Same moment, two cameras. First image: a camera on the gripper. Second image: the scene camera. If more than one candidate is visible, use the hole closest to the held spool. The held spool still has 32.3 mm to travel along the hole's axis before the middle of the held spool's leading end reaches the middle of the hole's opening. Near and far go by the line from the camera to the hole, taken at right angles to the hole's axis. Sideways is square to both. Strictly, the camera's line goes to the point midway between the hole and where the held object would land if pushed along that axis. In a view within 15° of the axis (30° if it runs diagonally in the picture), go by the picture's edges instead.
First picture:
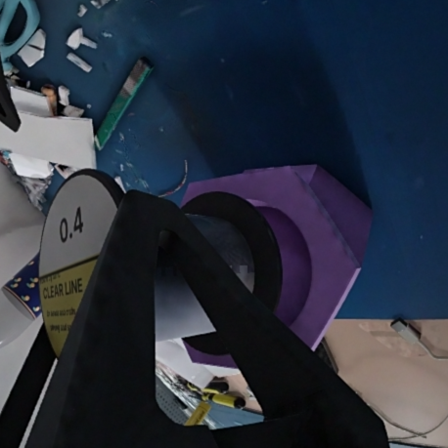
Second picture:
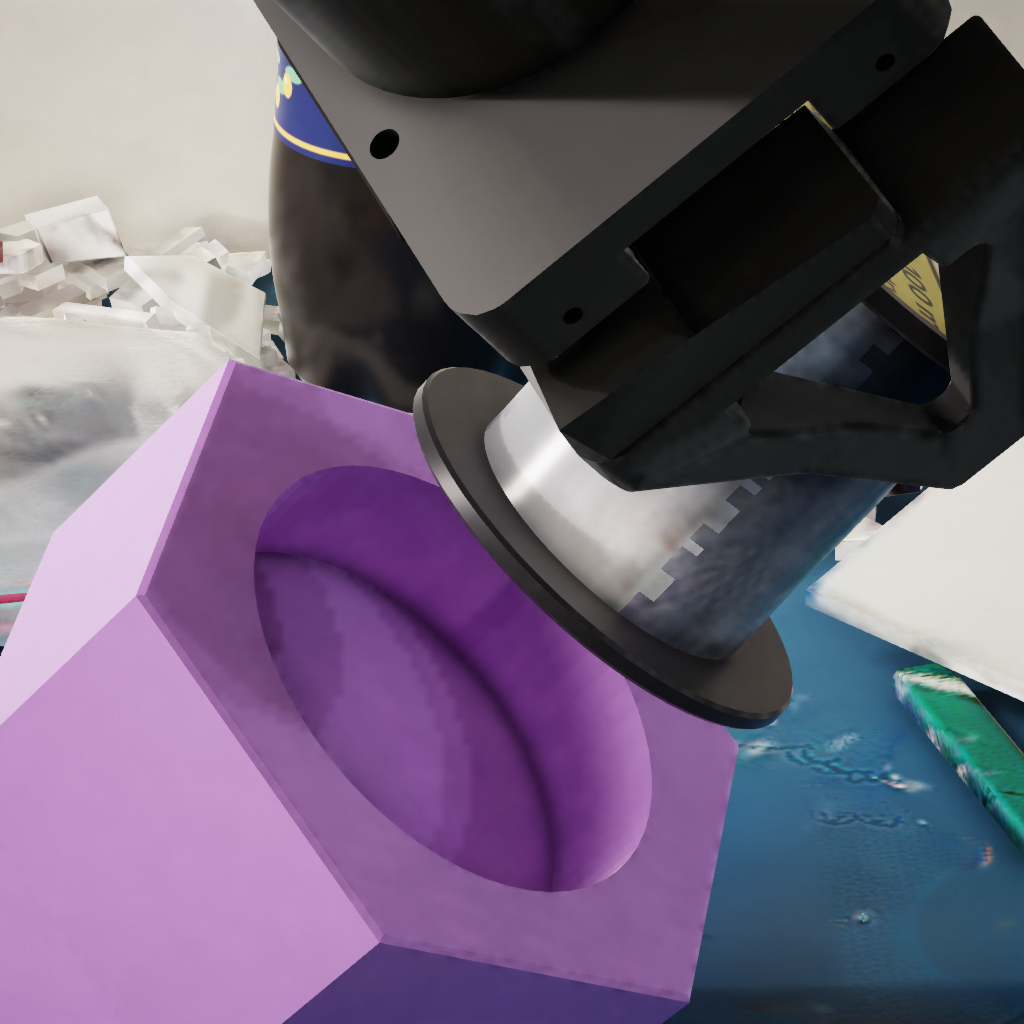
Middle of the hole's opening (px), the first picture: [240, 272]
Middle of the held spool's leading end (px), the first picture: [213, 273]
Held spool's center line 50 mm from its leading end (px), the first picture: [110, 277]
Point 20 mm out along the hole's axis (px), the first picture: [224, 273]
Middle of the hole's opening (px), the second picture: [458, 673]
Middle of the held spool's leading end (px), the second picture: [598, 552]
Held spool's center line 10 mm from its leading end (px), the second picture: [644, 503]
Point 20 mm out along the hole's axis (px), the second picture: [545, 597]
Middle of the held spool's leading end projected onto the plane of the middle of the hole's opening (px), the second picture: [456, 676]
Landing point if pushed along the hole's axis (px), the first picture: [242, 272]

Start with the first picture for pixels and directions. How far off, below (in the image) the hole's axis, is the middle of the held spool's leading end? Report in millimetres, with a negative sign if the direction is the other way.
0.2

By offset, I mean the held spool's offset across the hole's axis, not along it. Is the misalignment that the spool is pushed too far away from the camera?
No

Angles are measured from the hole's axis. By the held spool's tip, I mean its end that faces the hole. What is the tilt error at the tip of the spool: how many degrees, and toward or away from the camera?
15° toward the camera

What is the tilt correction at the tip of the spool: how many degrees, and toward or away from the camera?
15° away from the camera

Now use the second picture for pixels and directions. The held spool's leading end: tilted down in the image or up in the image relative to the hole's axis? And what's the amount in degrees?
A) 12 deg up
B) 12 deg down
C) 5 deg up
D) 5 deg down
D

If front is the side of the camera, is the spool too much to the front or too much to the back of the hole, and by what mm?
Too much to the front, 0.9 mm.

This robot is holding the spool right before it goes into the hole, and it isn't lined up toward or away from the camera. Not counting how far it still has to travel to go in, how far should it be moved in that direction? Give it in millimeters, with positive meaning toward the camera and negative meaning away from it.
-0.9 mm
